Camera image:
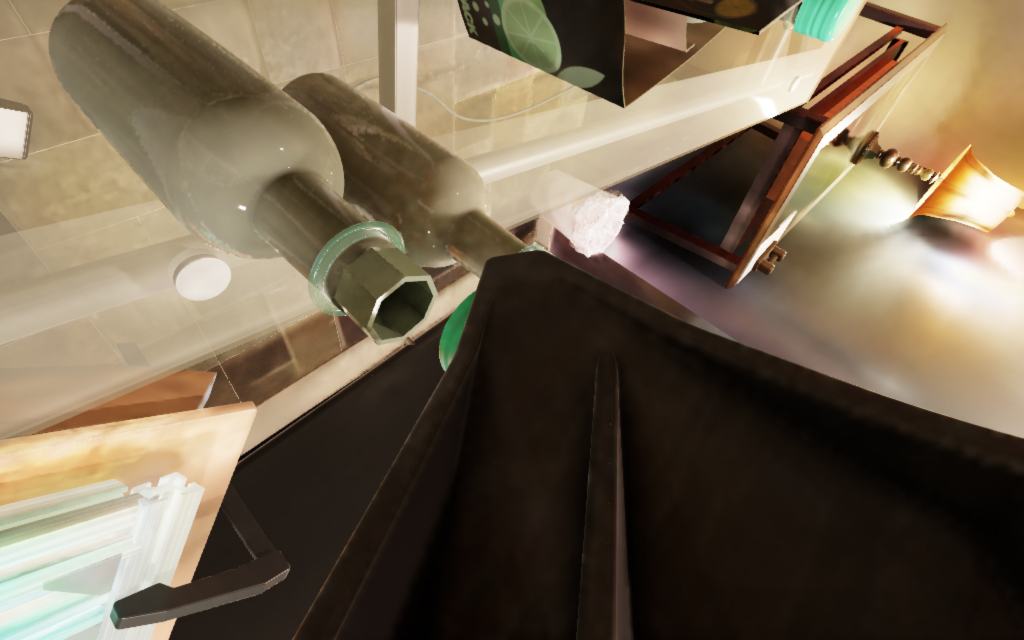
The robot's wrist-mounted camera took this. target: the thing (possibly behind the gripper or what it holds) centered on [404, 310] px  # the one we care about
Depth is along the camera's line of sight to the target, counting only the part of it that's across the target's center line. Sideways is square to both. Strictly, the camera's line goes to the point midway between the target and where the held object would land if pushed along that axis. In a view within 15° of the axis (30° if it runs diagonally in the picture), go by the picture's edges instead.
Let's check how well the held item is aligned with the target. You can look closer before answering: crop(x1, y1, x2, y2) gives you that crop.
crop(350, 150, 660, 460)
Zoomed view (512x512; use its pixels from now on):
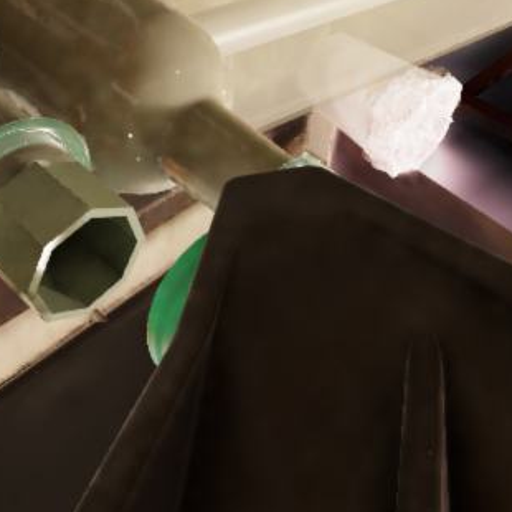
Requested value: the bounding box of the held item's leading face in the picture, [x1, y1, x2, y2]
[146, 213, 310, 384]
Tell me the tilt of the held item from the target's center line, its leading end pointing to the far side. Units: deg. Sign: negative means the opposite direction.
17
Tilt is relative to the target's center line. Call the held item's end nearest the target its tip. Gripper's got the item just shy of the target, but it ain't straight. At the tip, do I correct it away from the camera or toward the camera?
Toward
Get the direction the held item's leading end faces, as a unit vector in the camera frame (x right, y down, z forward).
[-0.58, -0.48, 0.66]
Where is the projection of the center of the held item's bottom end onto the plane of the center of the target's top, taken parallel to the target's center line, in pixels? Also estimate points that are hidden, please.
[131, 216]
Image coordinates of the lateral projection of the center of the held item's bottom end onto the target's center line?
[188, 354]
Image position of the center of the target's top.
[89, 264]
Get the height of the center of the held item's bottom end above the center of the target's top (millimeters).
20.7 mm
